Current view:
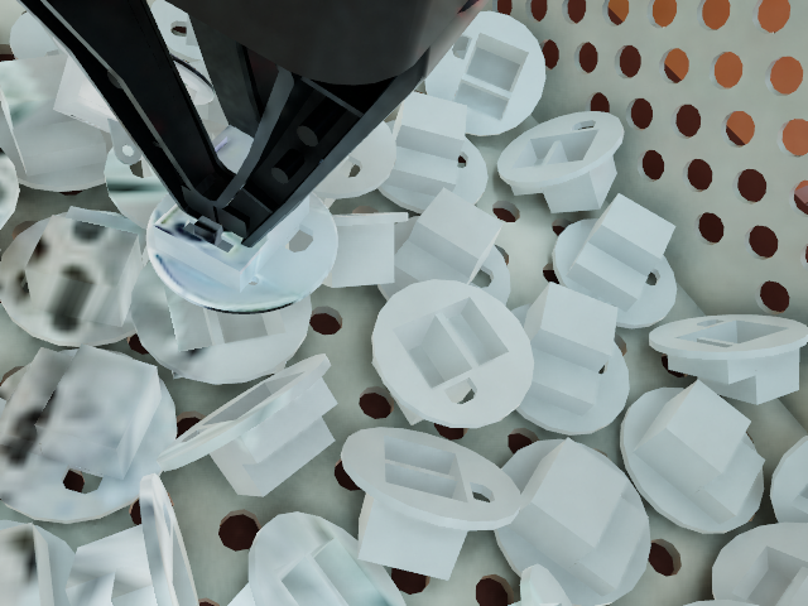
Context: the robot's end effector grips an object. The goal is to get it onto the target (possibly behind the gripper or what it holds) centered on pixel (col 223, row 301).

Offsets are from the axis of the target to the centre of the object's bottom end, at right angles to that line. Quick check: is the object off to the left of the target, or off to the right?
It's off to the right.
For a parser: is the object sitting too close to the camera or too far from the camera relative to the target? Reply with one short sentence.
It is too far from the camera.
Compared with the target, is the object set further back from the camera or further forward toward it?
Further back
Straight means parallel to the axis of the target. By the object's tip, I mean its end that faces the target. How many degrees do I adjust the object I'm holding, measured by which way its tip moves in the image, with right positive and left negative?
-4°
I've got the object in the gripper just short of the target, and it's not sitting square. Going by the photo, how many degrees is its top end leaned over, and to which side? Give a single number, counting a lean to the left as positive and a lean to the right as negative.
4°
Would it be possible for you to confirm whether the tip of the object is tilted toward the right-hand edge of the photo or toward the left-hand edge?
It is tilted toward the right-hand edge.
